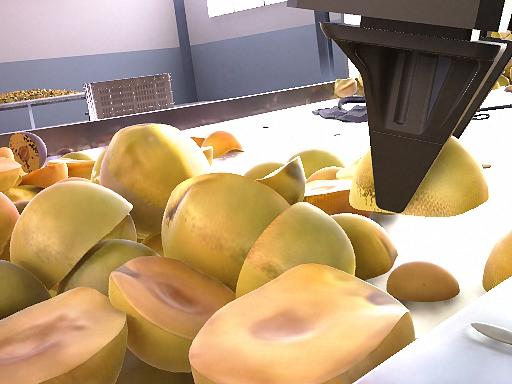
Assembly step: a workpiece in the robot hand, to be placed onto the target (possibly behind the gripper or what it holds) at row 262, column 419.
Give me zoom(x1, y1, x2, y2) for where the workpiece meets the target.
zoom(312, 130, 512, 330)
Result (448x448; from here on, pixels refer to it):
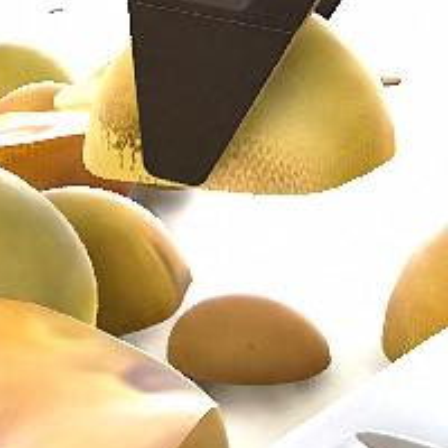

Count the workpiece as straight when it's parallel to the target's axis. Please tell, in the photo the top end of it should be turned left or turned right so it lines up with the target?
left

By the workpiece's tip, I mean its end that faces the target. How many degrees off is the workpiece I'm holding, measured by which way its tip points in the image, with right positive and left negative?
-5°

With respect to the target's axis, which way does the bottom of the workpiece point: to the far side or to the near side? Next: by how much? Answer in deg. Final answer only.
far side, 1°

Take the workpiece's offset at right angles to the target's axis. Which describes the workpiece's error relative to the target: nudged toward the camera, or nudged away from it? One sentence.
It's nudged toward the camera.

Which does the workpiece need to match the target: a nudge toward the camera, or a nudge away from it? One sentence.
It needs a nudge away from the camera.
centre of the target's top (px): [241, 296]
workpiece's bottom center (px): [233, 156]
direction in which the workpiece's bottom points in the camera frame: [0.04, 0.97, 0.24]
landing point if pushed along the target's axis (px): [244, 309]
